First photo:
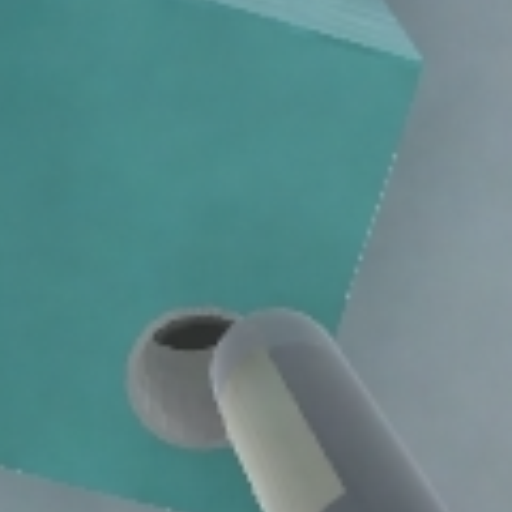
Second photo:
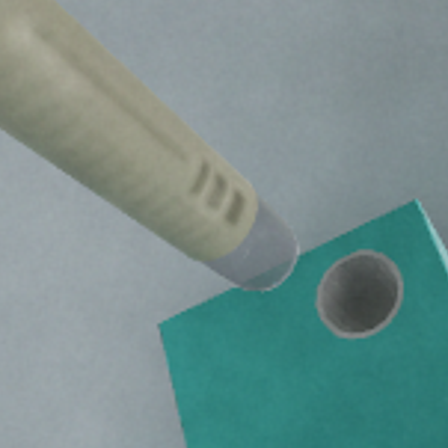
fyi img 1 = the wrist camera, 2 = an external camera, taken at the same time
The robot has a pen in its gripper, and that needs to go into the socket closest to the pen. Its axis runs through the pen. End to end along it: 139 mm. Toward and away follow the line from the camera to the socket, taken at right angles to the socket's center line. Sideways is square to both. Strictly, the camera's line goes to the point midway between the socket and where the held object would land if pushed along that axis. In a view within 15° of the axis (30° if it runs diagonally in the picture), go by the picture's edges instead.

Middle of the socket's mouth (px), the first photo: (203, 377)
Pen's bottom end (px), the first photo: (269, 361)
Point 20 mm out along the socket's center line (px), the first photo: (217, 465)
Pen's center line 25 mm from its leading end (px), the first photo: (327, 464)
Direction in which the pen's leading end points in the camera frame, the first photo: [-0.15, -0.33, 0.93]
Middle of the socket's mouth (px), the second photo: (358, 293)
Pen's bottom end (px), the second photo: (269, 260)
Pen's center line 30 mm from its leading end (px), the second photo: (78, 107)
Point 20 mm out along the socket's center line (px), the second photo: (293, 226)
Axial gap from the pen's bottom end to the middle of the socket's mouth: 11.9 mm
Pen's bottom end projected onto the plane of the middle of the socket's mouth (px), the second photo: (310, 295)
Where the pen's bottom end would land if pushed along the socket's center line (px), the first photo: (258, 314)
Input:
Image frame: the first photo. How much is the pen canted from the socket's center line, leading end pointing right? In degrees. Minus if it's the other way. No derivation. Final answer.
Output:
-4.9
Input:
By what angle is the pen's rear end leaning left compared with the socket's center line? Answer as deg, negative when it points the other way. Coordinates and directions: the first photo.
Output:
-4.9
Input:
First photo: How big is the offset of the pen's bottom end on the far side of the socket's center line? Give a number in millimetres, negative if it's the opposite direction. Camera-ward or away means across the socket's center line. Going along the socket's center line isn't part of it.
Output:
-4.2
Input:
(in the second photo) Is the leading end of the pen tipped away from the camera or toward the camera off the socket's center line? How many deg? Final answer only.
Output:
Toward, 4.8 degrees
